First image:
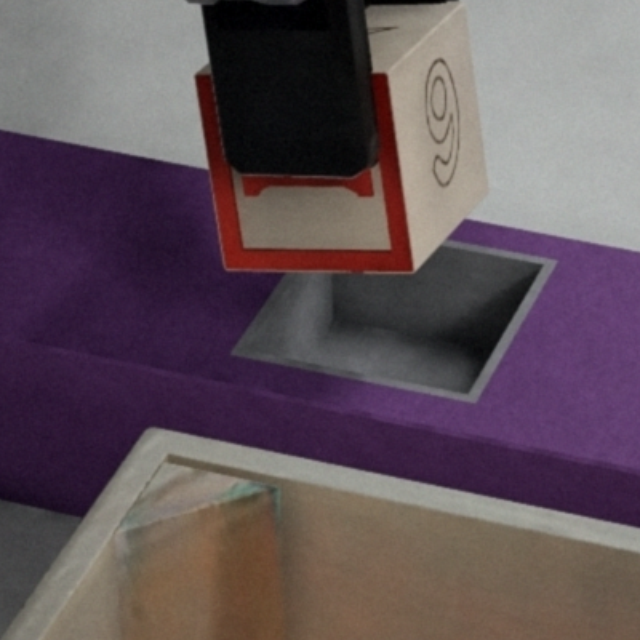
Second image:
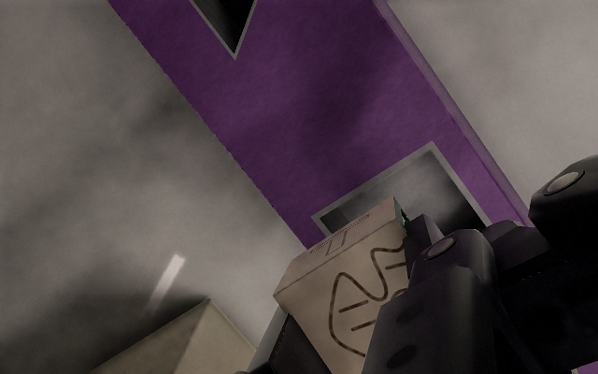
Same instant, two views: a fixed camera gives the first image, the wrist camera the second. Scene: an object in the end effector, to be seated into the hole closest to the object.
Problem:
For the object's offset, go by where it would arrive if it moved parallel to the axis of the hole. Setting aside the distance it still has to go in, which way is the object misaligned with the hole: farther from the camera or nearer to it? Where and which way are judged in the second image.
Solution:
Farther
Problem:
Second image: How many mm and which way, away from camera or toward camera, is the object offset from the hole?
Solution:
3.0 mm away from the camera.
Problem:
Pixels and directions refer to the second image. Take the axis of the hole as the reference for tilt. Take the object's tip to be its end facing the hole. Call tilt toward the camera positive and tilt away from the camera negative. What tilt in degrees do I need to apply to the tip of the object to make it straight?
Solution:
+14.4°
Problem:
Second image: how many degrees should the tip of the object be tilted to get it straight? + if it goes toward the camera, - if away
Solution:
+14.4°
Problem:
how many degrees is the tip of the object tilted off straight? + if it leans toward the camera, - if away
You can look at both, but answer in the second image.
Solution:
-14.4°
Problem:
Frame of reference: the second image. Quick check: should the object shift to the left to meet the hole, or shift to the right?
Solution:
It should shift to the right.
